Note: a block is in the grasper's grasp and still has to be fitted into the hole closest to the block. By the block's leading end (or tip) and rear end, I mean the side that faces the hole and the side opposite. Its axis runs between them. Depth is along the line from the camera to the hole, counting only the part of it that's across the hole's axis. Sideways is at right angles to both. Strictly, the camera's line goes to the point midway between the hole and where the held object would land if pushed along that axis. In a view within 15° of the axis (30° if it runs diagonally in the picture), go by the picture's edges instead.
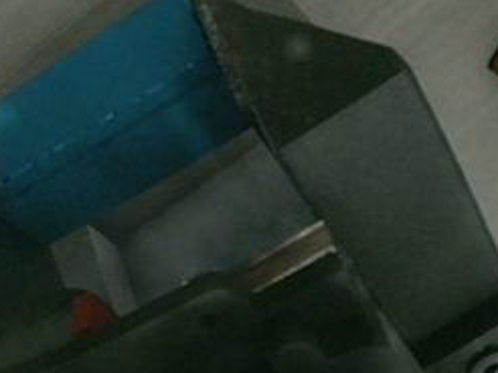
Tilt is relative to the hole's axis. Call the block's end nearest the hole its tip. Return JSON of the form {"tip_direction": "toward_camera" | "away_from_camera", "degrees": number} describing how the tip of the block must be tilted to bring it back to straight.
{"tip_direction": "toward_camera", "degrees": 4}

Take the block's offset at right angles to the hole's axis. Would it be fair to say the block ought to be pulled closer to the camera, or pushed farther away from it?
pulled

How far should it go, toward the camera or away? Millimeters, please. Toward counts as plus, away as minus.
+13.2 mm

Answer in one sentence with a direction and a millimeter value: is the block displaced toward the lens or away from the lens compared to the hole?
It is displaced 13.2 mm away from the lens.

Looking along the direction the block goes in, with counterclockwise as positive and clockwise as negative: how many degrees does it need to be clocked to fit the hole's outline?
6°

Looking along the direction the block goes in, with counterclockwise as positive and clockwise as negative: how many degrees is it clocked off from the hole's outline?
-6°

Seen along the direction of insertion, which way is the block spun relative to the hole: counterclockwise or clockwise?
It's spun clockwise.
